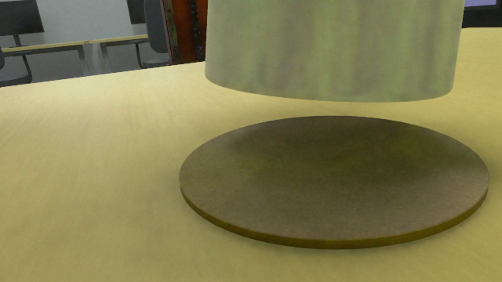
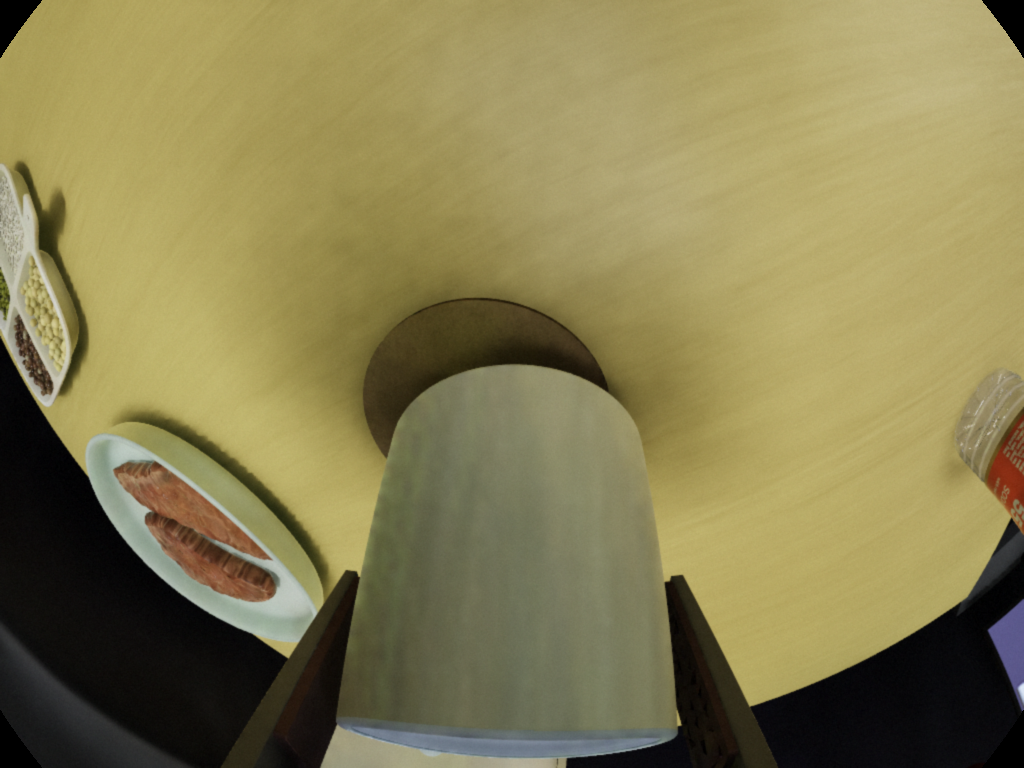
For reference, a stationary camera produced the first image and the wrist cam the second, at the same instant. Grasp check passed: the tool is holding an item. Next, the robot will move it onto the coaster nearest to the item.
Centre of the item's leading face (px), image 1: (320, 81)
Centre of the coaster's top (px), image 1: (320, 154)
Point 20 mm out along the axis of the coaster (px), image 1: (319, 99)
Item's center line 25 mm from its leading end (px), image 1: (327, 10)
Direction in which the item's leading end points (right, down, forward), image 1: [-0.03, 0.95, 0.30]
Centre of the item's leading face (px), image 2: (516, 466)
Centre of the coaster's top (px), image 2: (482, 423)
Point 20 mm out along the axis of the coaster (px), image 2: (474, 455)
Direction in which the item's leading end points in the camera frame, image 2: [0.03, -0.59, 0.81]
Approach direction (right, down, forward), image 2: [0.09, -0.50, 0.86]
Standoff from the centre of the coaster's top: 2.33 cm
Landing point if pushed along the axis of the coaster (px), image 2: (521, 427)
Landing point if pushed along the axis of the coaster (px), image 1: (321, 139)

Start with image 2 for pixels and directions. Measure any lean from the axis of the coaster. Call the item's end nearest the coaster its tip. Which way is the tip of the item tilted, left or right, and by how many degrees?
Left, 4.1 degrees

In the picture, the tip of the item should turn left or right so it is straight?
right

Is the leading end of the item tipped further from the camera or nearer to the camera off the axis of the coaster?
Nearer

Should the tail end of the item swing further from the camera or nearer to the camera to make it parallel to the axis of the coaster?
Nearer

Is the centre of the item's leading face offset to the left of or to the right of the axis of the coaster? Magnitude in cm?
Right, 1.50 cm
